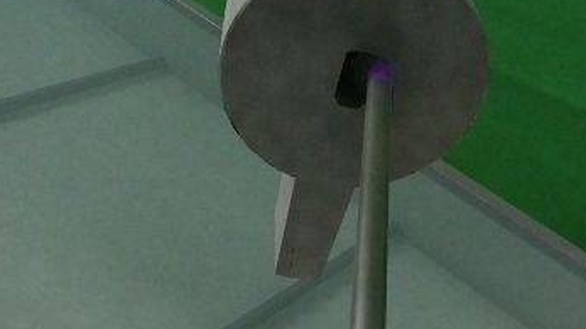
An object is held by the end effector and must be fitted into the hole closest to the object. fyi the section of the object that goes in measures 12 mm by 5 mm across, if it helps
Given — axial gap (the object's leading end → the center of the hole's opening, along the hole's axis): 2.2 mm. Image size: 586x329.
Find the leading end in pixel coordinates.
(381, 80)
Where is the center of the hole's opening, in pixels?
(356, 80)
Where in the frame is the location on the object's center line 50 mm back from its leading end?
(375, 219)
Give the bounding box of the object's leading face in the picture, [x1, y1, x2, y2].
[368, 56, 393, 103]
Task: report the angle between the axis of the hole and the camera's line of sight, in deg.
30.4°
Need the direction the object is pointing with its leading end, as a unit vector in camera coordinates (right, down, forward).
[0.05, -0.52, 0.85]
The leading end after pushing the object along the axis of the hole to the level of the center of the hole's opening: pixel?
(380, 75)
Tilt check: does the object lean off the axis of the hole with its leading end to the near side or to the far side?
far side
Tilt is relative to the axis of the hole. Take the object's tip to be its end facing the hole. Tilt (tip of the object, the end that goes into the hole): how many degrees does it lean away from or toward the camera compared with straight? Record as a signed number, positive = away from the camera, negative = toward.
2.2°
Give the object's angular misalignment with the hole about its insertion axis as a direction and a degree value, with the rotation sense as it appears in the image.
anticlockwise 20.1 deg
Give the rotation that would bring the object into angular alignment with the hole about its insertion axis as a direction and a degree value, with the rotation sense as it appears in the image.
clockwise 20.1 deg
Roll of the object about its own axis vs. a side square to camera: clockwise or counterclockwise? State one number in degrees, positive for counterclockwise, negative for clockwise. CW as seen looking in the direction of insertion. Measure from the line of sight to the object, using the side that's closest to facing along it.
6.8
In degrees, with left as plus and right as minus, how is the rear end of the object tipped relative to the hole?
+7.1°
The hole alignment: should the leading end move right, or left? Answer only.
left
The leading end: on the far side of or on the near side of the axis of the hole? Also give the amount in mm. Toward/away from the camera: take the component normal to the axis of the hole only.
near side, 0.1 mm
